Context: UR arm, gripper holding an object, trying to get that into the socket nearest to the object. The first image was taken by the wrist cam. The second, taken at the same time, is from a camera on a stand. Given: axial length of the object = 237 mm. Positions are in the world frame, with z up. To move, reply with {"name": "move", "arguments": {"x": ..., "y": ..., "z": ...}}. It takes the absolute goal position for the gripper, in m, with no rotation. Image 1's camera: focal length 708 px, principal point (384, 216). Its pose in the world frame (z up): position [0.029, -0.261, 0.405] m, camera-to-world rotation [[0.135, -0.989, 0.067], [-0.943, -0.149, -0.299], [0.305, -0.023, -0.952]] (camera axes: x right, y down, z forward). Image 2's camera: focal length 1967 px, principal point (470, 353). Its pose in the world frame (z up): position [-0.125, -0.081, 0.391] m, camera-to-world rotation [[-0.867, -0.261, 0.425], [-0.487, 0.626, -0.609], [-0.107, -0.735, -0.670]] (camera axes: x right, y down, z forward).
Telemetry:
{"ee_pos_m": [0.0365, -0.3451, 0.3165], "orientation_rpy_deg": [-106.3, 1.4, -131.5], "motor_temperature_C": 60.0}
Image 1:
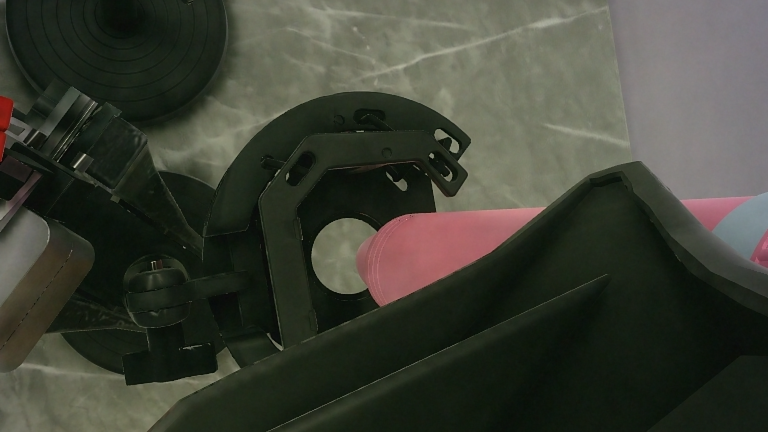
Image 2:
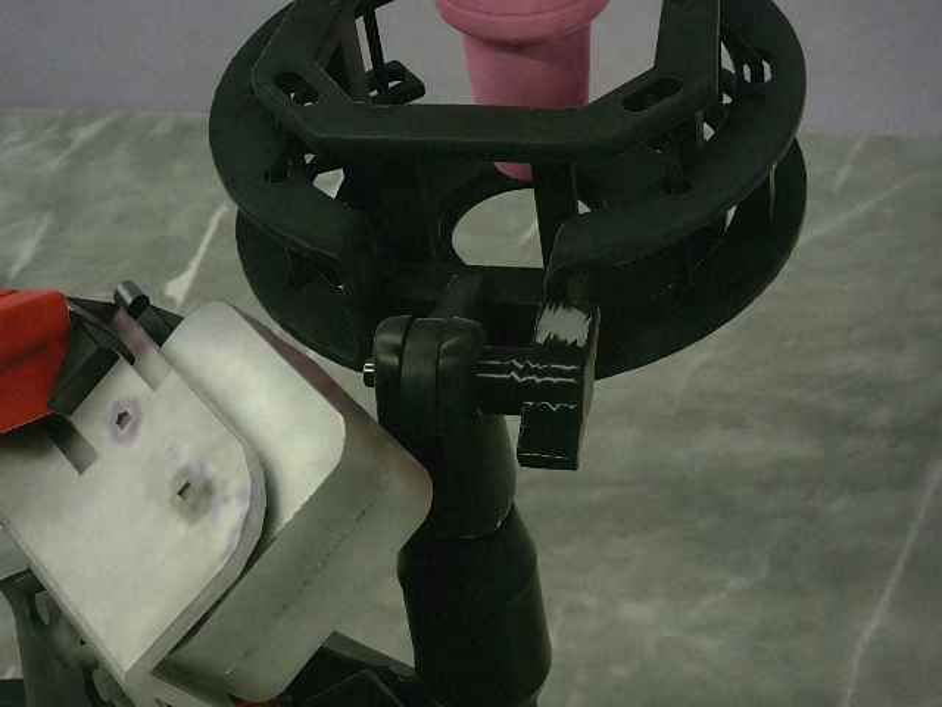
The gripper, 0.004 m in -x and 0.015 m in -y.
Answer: {"name": "move", "arguments": {"x": 0.0325, "y": -0.3601, "z": 0.3165}}
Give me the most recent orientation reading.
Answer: [-106.3, 1.4, -131.5]
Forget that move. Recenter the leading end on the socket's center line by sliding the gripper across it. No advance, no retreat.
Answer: {"name": "move", "arguments": {"x": 0.0368, "y": -0.3378, "z": 0.3165}}
